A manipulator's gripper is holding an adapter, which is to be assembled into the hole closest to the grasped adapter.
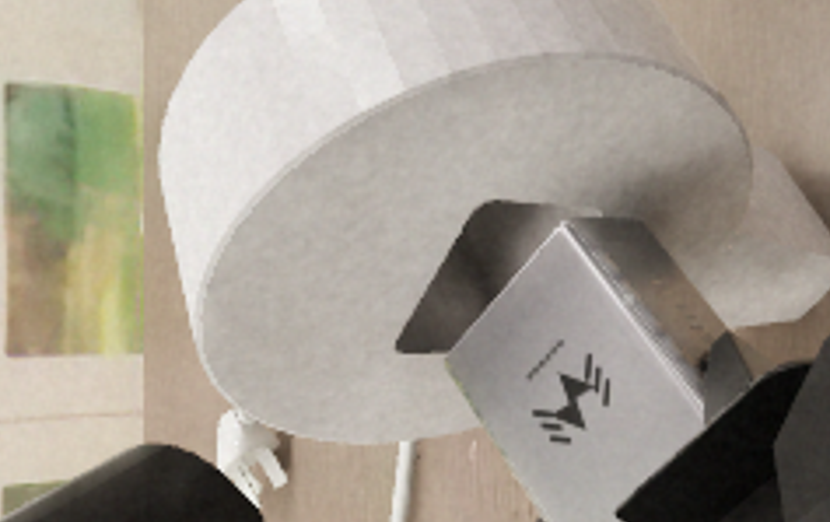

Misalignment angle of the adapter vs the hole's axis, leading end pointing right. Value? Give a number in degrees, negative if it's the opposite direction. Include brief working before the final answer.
Leading end at (541, 290)
30 mm back along its center line: (630, 413)
If it were straight, that would be at (602, 419)
The difference has a component of 28.7 px right
At about 5.54 px/mm, that's 28.7 / 5.54 = 5.2 mm
Its back end leans asin(5.2 / 30) = 10° that way, so its leading end points left
Answer: -10
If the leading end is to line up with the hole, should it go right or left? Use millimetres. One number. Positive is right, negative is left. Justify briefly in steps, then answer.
Leading end at (541, 290), hole at (496, 283)
Gap along the axis ≈ 4.9 mm
Pushed straight in, it lands at (533, 271)
Its miss has a component of 38.0 px right
Scale that way ≈ 5.1 px/mm
Offset = 38.0 / 5.1 = 7.5 mm
Answer: -7.5
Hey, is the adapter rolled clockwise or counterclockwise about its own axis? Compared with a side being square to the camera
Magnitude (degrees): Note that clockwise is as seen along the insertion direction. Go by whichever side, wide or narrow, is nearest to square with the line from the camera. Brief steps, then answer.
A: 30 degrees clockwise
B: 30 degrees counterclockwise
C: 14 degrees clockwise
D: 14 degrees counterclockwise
Across its leading end, its midline runs from (480, 359) to (609, 215)
Square to the camera, that would run from (452, 354) to (630, 227)
So it's rolled about 30° counterclockwise
Answer: B
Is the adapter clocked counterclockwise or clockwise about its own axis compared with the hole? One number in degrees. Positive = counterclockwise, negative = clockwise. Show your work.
Across its leading end, its midline runs from (480, 359) to (609, 215)
Matched to the hole, that would run from (495, 356) to (594, 215)
So it's rolled about 12° clockwise
Answer: -12
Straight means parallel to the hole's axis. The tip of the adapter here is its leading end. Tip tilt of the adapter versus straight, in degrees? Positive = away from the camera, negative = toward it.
-10°
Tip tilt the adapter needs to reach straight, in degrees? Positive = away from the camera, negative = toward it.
+10°
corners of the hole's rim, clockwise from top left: (480, 198), (609, 209), (509, 352), (388, 354)
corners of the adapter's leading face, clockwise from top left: (566, 212), (647, 217), (521, 354), (434, 365)
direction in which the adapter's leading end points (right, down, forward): [-0.55, -0.74, 0.39]
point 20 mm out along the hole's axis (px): (532, 365)
